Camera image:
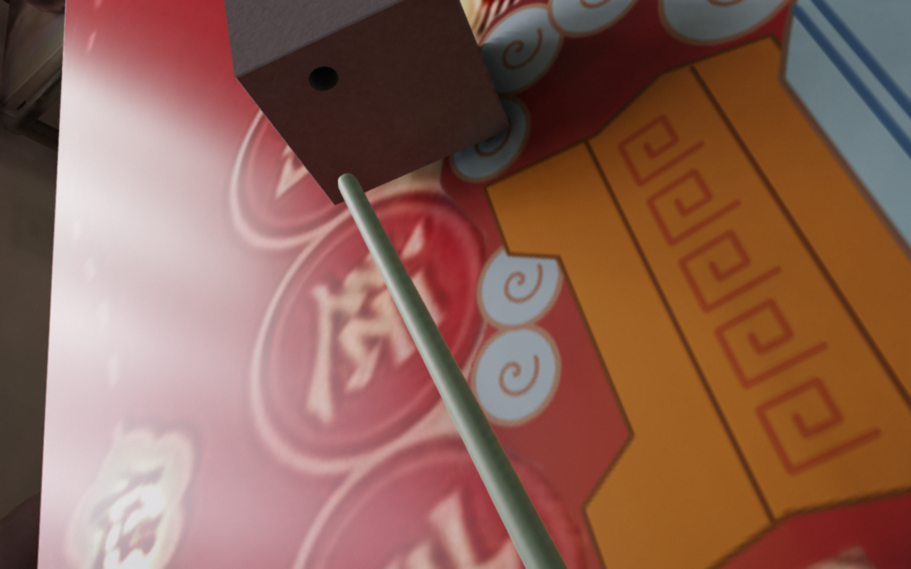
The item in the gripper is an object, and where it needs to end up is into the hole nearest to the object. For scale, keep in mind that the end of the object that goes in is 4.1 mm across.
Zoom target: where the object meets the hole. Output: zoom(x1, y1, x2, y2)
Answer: zoom(160, 0, 520, 360)
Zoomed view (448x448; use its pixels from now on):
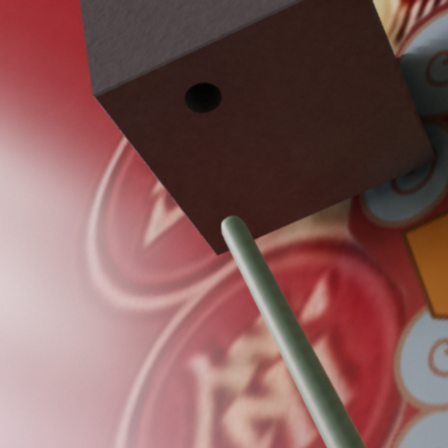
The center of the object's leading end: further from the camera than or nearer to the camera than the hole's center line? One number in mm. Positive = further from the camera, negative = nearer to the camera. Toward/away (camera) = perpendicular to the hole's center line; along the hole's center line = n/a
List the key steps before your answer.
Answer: Leading end at (229, 221), hole at (203, 98)
Gap along the axis ≈ 33.8 mm
Pushed straight in, it lands at (197, 82)
Its miss has a component of 16.2 px nearer to the camera
Scale that way ≈ 4.62 px/mm
Offset = 16.2 / 4.62 = 3.5 mm
Answer: -3.5
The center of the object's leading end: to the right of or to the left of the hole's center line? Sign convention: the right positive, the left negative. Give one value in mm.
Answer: -0.4
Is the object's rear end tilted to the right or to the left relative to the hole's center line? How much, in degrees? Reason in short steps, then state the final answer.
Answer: Leading end at (229, 221)
30 mm back along its center line: (303, 364)
If it were straight, that would be at (265, 376)
The difference has a component of 39.7 px to the right
At about 7.26 px/mm, that's 39.7 / 7.26 = 5.5 mm
Its rear end leans asin(5.5 / 30) = 11° that way, so its leading end points to the left
Answer: right, 11°
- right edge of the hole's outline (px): (221, 94)
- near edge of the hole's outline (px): (199, 83)
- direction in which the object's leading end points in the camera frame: [-0.42, -0.73, 0.54]
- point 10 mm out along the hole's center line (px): (212, 135)
